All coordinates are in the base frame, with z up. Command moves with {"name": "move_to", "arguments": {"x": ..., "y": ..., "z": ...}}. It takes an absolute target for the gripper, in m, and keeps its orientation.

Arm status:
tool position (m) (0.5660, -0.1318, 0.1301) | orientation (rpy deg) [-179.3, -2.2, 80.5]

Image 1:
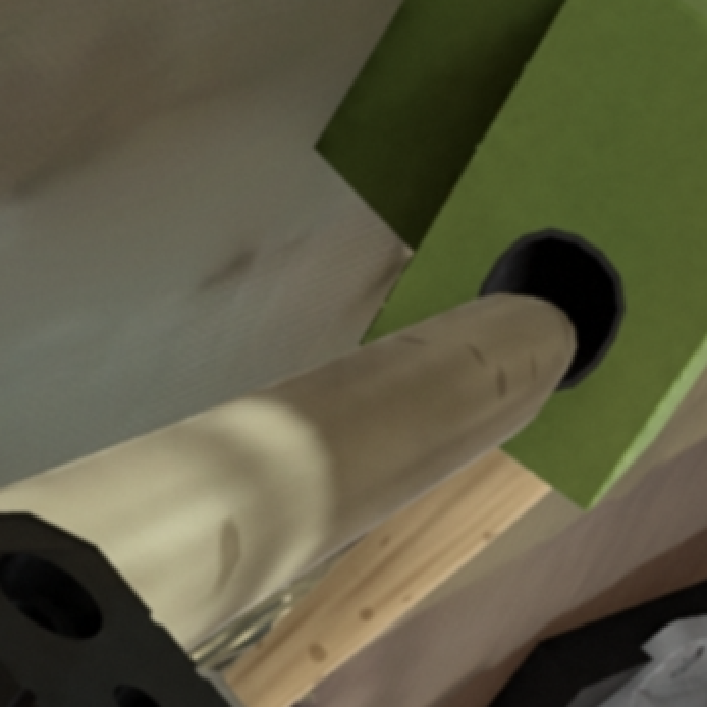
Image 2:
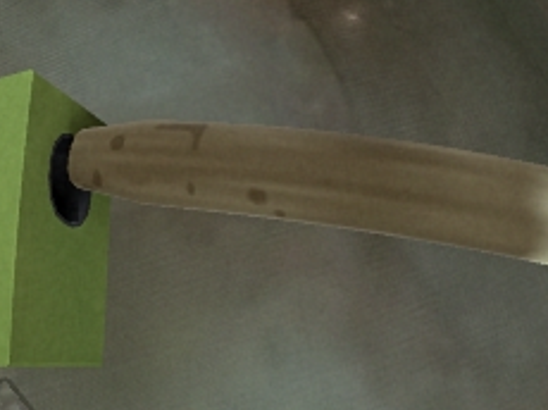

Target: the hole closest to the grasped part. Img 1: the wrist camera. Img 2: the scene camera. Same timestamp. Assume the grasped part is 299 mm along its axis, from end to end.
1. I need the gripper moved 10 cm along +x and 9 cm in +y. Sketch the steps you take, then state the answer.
Now at (0.5660, -0.1318, 0.1301)
Move by (0.1000, 0.0900, 0.0000)
x: 0.5660 + 0.1000 = 0.6660
y: -0.1318 + 0.0900 = -0.0418
z: 0.1301 + 0.0000 = 0.1301
Answer: {"name": "move_to", "arguments": {"x": 0.6660, "y": -0.0418, "z": 0.1301}}
